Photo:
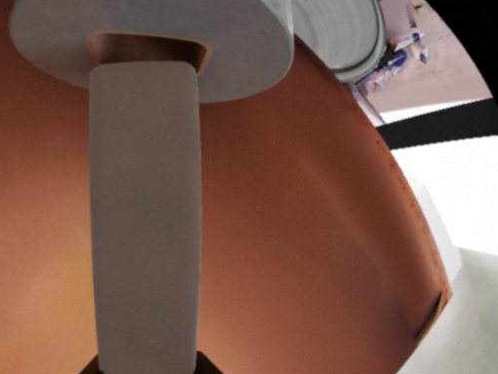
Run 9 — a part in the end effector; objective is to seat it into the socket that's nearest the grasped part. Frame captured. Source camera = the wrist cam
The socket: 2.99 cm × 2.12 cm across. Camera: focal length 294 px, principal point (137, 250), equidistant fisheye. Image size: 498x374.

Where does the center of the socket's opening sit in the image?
(148, 55)

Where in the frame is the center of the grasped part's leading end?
(143, 71)

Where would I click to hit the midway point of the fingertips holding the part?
(147, 368)

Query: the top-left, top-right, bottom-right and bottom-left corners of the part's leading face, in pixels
(91, 61), (193, 57), (187, 82), (102, 85)

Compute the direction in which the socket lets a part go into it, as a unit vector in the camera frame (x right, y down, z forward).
[0.12, -0.98, -0.15]

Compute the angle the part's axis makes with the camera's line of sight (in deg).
65°

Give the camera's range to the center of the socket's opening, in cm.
8.8 cm

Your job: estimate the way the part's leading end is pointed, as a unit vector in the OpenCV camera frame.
[-0.02, -0.99, -0.16]

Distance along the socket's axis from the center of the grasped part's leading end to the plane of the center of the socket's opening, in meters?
0.005 m

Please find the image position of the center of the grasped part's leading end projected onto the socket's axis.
(146, 68)

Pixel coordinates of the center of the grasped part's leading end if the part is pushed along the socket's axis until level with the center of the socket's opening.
(145, 58)

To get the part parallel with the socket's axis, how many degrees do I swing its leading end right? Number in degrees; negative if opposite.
8

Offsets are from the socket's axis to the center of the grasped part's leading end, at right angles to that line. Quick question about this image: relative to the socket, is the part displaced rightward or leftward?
It's displaced leftward.

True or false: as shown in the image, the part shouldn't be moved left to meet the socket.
True

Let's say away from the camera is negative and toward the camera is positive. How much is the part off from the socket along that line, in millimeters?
-2 mm

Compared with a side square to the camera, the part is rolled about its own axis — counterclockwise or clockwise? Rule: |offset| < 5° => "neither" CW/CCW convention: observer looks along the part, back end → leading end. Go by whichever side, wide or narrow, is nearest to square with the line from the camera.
neither

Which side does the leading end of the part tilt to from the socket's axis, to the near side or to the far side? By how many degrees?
Near side, 1°

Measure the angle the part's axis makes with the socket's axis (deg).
8°
